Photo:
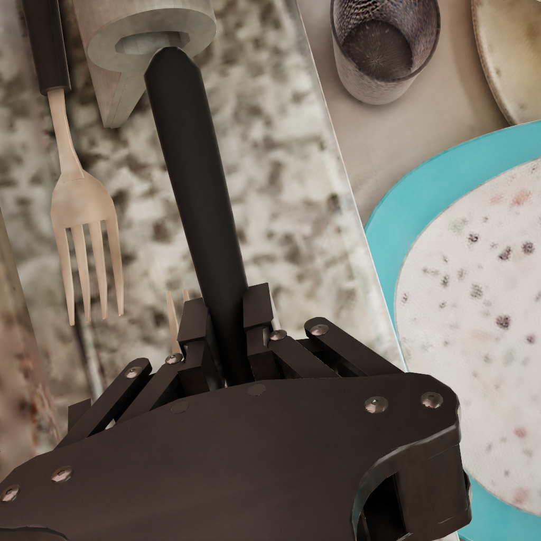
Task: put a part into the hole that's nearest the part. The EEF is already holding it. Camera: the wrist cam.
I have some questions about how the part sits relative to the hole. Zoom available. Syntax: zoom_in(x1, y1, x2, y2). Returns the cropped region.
zoom_in(0, 0, 290, 290)
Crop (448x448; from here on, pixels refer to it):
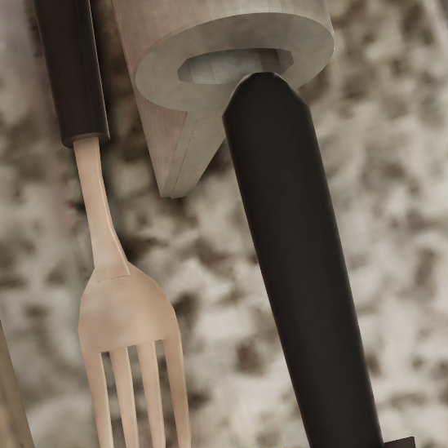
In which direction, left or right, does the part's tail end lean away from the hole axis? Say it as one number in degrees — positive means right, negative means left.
-1
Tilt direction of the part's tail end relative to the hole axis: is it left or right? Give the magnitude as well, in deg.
1° left
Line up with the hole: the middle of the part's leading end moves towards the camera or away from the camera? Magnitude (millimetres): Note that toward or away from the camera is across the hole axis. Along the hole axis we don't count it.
4 mm towards
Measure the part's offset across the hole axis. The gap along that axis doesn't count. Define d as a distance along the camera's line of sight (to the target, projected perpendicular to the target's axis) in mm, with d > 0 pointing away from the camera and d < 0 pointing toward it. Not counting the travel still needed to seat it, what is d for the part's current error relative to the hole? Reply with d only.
4
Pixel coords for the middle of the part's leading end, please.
[258, 82]
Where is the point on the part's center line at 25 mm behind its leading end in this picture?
[290, 212]
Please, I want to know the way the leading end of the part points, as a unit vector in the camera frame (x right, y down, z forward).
[-0.24, -0.97, 0.07]
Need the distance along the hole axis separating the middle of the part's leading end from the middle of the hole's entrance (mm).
2
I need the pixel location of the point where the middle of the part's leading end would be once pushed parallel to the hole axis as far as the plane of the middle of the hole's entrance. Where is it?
[256, 73]
